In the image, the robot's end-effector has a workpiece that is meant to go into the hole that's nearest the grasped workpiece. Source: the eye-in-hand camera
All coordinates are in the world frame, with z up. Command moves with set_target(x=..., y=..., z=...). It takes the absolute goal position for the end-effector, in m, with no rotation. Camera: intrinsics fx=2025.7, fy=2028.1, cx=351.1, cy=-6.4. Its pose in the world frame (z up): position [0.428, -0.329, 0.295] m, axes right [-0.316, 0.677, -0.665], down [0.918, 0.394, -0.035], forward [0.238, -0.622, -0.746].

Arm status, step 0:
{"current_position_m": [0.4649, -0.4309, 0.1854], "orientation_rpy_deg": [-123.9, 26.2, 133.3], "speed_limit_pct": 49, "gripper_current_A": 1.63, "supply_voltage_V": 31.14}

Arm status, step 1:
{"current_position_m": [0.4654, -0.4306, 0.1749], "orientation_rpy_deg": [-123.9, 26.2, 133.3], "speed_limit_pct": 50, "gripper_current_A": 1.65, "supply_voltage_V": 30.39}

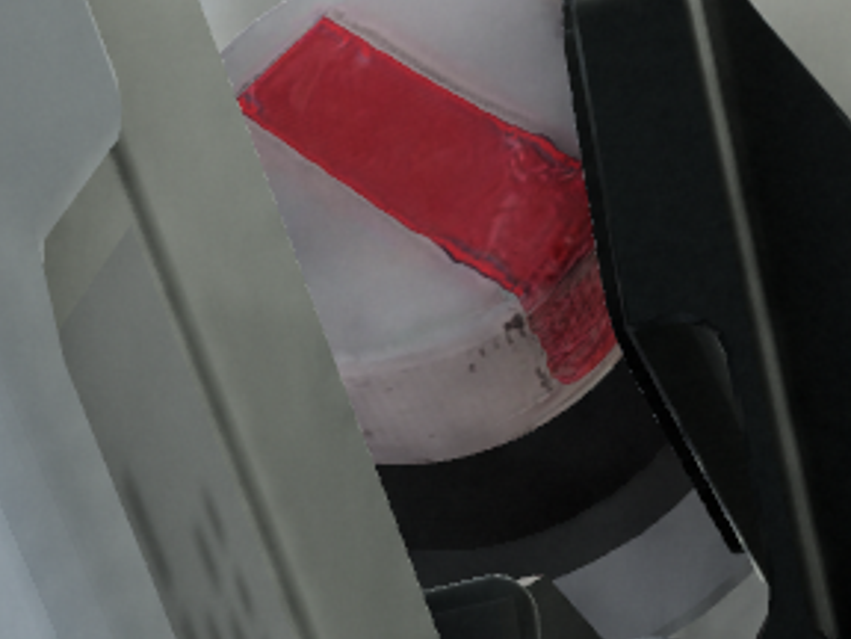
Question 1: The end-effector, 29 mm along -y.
set_target(x=0.4654, y=-0.4596, z=0.1749)
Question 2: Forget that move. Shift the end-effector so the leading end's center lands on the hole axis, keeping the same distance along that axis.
set_target(x=0.4661, y=-0.4288, z=0.1755)
